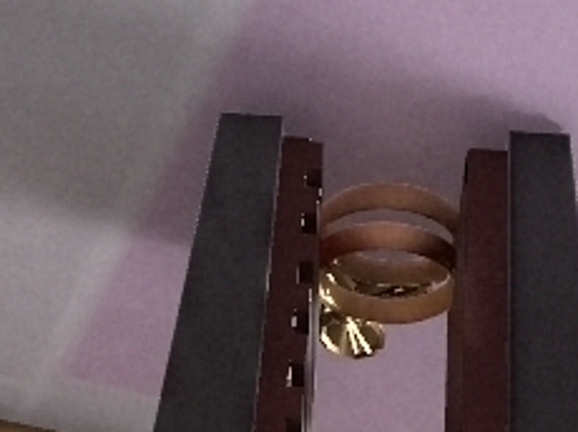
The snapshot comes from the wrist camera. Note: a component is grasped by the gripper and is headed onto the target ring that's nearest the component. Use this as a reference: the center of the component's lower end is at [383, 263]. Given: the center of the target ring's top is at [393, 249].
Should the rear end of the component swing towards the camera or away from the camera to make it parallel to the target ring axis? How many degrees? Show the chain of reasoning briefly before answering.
If it were straight, the component would be seen about 58° from end-on
It's seen about 58° from end-on
Its rear end leans 58 - 58 = 0°
Final answer: 0 degrees
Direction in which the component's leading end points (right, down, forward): [0.01, -0.84, 0.54]
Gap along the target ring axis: 1.2 mm
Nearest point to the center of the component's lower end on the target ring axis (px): [392, 262]
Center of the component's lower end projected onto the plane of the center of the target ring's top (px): [384, 250]
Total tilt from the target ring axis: 1 degree
